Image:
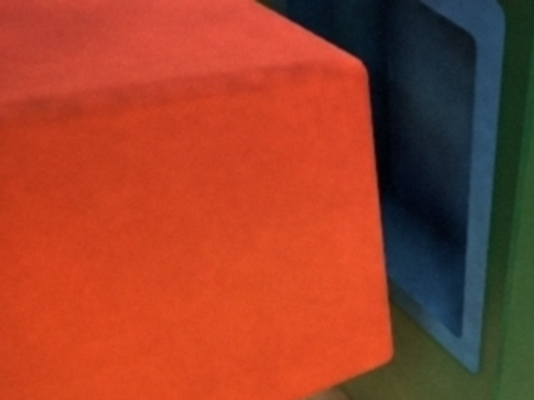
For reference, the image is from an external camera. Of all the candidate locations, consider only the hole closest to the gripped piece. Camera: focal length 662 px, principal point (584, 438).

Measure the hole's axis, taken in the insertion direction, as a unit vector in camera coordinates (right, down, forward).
[0.70, -0.45, 0.56]
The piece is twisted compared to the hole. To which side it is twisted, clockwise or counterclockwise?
Counterclockwise
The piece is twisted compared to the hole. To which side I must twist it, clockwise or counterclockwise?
Clockwise
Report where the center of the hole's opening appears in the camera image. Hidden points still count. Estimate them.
(375, 144)
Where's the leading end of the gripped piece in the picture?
(306, 175)
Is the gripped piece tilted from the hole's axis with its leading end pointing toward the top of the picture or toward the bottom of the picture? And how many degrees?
1° down
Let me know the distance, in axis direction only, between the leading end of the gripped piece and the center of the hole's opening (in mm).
7.7
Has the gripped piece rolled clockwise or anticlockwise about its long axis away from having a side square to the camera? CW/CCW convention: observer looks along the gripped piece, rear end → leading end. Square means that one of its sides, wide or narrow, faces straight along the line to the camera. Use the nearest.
Clockwise
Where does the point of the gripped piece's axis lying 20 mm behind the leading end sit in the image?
(143, 212)
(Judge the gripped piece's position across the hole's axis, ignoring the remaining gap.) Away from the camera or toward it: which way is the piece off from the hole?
away
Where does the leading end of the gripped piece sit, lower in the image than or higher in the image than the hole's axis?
Lower
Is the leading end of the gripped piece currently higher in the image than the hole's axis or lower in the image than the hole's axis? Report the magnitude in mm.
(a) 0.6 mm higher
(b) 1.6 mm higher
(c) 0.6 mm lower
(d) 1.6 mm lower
d
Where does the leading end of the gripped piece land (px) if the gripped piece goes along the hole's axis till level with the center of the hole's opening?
(358, 162)
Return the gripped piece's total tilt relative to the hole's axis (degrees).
1
